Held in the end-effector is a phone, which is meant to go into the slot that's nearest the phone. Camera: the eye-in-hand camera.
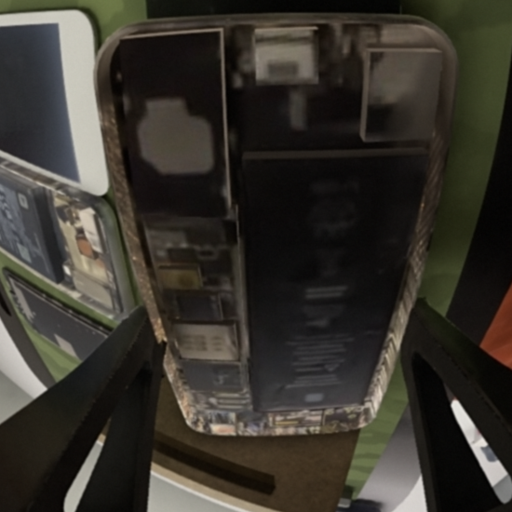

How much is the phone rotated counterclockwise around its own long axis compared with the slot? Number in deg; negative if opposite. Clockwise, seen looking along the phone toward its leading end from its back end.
21
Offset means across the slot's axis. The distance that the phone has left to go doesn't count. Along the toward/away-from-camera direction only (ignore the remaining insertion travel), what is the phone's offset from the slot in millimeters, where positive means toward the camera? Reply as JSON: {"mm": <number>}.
{"mm": -2}
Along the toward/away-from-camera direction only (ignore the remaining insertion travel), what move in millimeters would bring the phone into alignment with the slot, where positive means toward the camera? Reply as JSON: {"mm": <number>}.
{"mm": 2}
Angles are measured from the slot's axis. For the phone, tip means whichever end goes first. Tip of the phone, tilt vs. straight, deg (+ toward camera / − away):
-2°
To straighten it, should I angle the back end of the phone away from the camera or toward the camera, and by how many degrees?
Away from the camera, 2 degrees
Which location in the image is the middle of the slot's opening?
(186, 454)
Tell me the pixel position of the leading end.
(281, 429)
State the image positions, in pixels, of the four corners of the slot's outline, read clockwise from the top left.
(117, 410), (280, 477), (271, 496), (106, 423)
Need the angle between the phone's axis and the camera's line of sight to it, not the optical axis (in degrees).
25
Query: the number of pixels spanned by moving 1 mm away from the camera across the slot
2.3
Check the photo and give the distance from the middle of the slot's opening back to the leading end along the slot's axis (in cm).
0.2
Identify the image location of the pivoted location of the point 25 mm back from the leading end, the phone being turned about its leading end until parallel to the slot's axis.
(280, 397)
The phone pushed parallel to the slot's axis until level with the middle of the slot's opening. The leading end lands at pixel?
(281, 431)
